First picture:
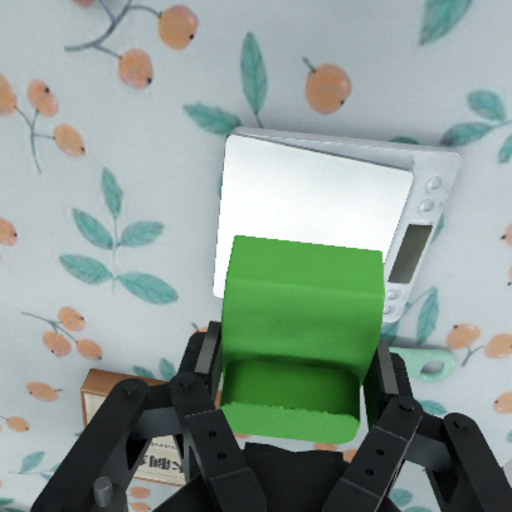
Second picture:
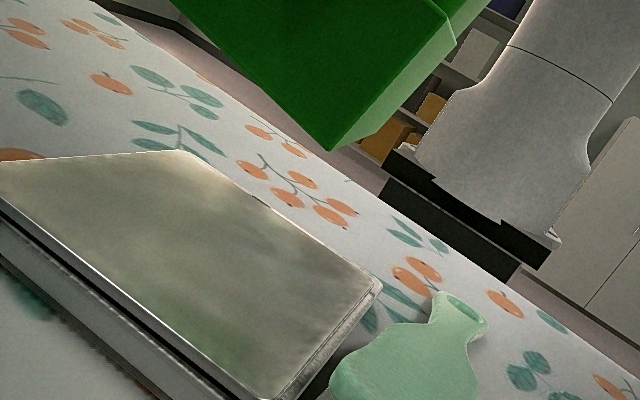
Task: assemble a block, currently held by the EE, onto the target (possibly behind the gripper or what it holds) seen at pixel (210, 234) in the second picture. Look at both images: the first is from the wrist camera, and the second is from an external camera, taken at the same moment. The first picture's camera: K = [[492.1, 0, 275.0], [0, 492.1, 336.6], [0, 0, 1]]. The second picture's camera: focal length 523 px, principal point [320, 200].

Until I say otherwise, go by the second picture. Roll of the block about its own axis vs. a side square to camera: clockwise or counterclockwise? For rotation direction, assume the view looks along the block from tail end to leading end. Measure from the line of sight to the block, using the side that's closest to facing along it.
clockwise

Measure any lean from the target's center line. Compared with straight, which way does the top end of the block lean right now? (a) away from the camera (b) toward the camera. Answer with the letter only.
b

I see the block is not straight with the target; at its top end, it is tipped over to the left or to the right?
It is tipped to the right.

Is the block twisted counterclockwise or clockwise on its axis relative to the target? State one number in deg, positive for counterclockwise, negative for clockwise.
+4

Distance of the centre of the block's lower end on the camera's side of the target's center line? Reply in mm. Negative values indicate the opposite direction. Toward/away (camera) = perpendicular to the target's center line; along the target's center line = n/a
-0.5
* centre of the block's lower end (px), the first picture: [300, 292]
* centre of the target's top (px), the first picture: [303, 239]
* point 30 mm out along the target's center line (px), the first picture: [302, 269]
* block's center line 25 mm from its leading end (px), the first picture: [297, 335]
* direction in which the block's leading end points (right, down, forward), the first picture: [0.09, -0.79, 0.60]
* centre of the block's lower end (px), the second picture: [278, 66]
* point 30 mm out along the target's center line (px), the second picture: [251, 155]
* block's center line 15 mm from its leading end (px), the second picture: [311, 25]
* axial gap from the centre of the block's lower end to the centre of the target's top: 57.2 mm
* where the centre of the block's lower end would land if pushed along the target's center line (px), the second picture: [197, 227]
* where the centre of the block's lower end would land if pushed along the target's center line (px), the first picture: [302, 232]

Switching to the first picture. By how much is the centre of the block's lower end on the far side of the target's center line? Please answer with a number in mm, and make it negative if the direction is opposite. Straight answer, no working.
-4.7
